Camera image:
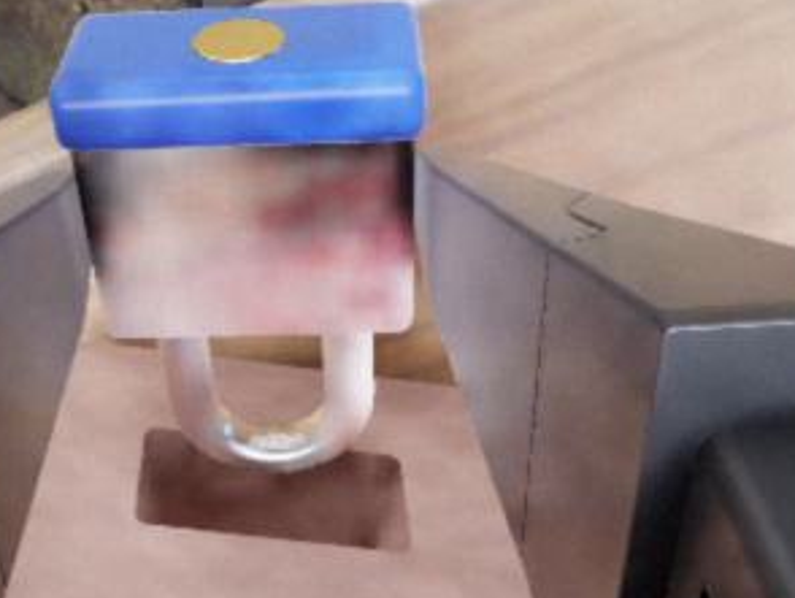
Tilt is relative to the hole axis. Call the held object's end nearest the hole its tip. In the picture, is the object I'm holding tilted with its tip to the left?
No

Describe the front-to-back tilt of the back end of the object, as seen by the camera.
Leaning toward the camera

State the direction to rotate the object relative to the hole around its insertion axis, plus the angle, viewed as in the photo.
counterclockwise, 2°

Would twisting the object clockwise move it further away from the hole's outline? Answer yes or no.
Yes

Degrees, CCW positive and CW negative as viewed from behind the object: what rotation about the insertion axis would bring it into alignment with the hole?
2°

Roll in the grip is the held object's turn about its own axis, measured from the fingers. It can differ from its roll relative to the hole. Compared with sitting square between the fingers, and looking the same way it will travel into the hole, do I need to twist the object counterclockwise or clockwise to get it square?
counterclockwise
